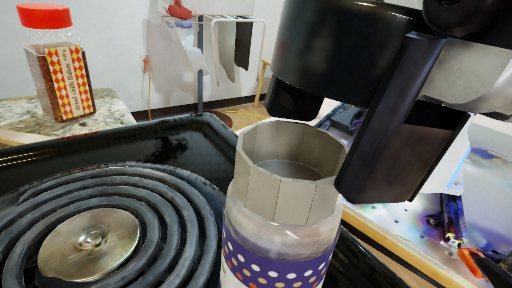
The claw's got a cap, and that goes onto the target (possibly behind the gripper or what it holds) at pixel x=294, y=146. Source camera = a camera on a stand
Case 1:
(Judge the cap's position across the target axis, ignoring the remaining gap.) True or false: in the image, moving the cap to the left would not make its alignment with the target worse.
True
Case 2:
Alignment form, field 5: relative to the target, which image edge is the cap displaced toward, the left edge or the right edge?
Right edge
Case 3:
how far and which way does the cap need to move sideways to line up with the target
10.4 mm left
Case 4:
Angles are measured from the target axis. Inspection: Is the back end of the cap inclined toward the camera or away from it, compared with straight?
The back end is inclined 4° away from the camera.
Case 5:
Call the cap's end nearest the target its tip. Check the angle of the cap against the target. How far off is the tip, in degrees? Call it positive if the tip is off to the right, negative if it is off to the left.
-5°
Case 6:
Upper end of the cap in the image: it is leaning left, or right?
right
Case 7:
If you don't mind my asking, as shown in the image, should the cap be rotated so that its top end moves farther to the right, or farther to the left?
Its top end should move 5° farther to the left.
